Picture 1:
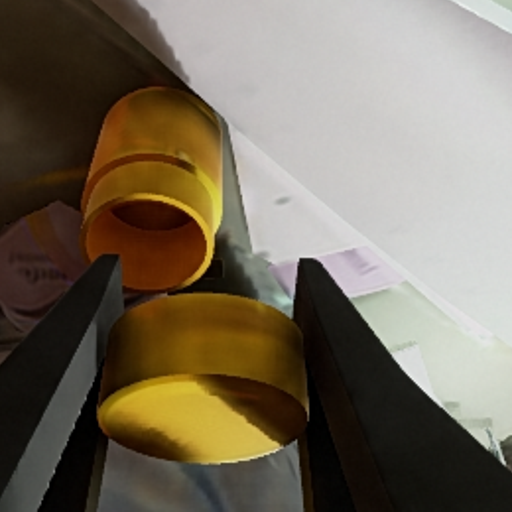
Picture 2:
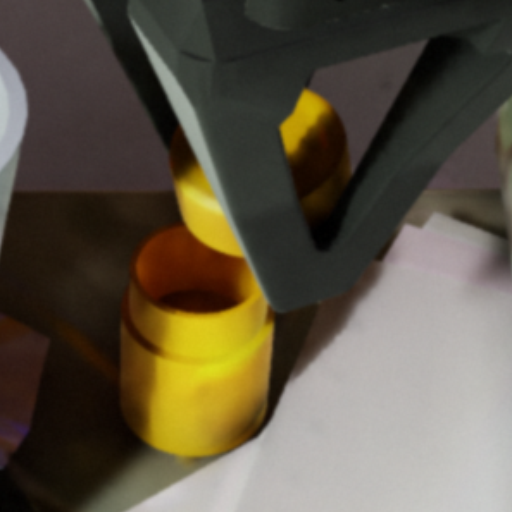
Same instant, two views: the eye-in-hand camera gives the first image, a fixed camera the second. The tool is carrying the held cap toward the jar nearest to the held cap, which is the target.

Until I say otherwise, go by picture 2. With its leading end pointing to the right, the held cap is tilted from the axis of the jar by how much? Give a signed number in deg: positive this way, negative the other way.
+10.5

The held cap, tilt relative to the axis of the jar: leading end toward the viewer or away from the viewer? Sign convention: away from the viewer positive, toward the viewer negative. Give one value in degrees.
+5.4

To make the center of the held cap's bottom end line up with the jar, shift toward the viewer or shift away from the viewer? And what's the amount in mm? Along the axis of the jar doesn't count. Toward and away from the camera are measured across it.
Away, 7 mm

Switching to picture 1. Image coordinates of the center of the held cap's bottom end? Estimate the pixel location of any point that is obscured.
(206, 346)

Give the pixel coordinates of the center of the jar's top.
(146, 246)

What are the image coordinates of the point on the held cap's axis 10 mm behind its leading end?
(203, 416)

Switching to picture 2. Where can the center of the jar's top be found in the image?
(200, 268)

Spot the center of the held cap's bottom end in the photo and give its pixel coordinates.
(265, 190)

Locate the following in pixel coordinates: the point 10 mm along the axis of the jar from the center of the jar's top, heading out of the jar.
(201, 227)

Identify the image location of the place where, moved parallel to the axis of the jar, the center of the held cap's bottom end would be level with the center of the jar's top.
(257, 302)

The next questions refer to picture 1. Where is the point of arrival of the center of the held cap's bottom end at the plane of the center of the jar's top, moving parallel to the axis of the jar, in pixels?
(209, 225)

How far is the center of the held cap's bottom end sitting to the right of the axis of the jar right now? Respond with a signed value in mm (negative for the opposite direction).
+11

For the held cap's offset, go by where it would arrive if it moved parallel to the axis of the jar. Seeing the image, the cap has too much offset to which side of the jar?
The right
